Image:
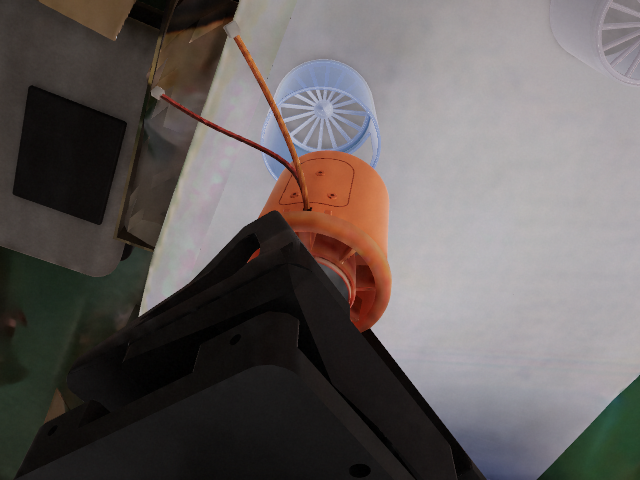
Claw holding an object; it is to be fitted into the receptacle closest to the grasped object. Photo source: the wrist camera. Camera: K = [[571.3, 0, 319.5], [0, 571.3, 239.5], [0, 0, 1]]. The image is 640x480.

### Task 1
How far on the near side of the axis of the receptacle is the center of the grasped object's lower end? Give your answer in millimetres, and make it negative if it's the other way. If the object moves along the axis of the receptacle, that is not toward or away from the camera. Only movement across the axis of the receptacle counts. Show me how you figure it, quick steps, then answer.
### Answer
Leading end at (331, 201), receptacle at (320, 146)
Gap along the axis ≈ 30.6 mm
Pushed straight in, it lands at (332, 171)
Its miss has a component of 24.8 px to the far side
Scale that way ≈ 1.98 px/mm
Offset = 24.8 / 1.98 = 12.5 mm
Final answer: -12.5
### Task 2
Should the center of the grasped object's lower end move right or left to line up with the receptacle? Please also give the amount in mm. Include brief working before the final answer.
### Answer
Leading end at (331, 201), receptacle at (320, 146)
Gap along the axis ≈ 30.6 mm
Pushed straight in, it lands at (332, 171)
Its miss has a component of 13.0 px right
Scale that way ≈ 2.13 px/mm
Offset = 13.0 / 2.13 = 6.1 mm
Final answer: left, 6.1 mm
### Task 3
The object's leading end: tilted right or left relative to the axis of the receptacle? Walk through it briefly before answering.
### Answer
Leading end at (331, 201)
30 mm back along its center line: (320, 243)
If it were straight, that would be at (330, 237)
The difference has a component of 9.7 px left
At about 2.59 px/mm, that's 9.7 / 2.59 = 3.7 mm
Its rear end leans asin(3.7 / 30) = 7° that way, so its leading end points right
Final answer: right
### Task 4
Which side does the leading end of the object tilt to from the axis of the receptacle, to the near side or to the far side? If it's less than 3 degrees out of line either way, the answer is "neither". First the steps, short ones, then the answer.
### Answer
If it were straight, the object would be seen about 27° from end-on
It's seen about 34° from end-on
Its rear end leans 34 - 27 = 7° to the far side, so its leading end points to the near side
Final answer: near side
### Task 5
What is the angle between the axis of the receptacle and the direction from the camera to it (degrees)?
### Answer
22 degrees
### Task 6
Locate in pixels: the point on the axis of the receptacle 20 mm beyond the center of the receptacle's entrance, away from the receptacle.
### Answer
(319, 163)
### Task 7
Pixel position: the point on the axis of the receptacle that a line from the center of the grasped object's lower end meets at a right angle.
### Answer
(318, 173)
